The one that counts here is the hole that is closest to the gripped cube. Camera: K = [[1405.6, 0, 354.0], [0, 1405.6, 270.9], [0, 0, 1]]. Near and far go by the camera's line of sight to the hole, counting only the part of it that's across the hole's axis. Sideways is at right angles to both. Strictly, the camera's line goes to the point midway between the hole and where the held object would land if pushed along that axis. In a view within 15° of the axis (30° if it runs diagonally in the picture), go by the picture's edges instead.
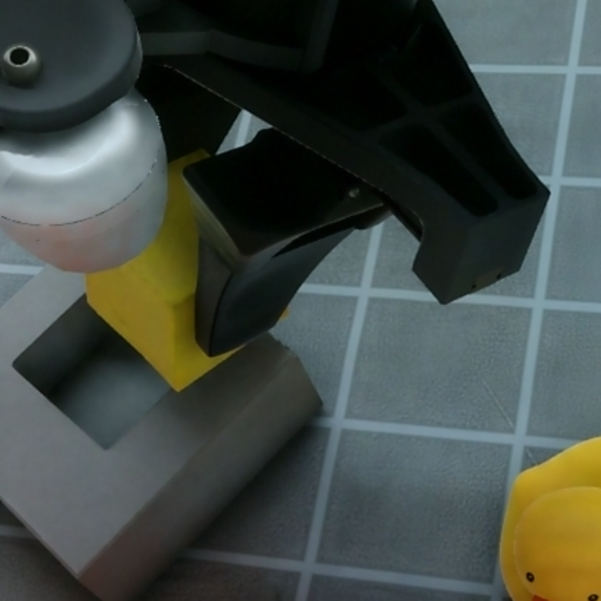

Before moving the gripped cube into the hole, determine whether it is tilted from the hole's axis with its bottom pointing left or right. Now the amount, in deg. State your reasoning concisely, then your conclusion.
Bottom at (188, 309)
30 mm back along its center line: (186, 236)
If it were straight, that would be at (148, 246)
The difference has a component of 37.4 px right
At about 4.46 px/mm, that's 37.4 / 4.46 = 8.4 mm
Its top leans asin(8.4 / 30) = 16° that way, so its bottom points left
Final answer: left, 16 degrees
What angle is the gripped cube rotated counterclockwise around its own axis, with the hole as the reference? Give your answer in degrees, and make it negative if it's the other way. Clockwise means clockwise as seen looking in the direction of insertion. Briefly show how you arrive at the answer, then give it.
Across its bottom, its midline runs from (130, 348) to (244, 271)
Matched to the hole, that would run from (132, 351) to (241, 269)
So it's rolled about 3° clockwise
Final answer: -3
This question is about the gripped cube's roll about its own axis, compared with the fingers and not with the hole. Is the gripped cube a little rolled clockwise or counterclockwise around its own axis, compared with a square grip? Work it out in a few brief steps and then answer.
Across its bottom, its midline runs from (130, 348) to (244, 271)
Square in the fingers, that would run from (125, 342) to (249, 277)
So it's rolled about 7° counterclockwise
Final answer: counterclockwise
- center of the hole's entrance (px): (113, 351)
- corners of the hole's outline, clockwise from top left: (9, 364), (122, 256), (220, 338), (104, 454)
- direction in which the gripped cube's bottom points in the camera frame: [-0.08, 0.57, 0.82]
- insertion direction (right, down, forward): [0.20, 0.49, 0.85]
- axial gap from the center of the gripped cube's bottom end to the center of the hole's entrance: 12.9 mm
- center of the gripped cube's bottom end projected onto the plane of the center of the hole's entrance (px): (204, 333)
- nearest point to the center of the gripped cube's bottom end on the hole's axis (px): (95, 328)
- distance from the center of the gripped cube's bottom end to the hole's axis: 23.8 mm
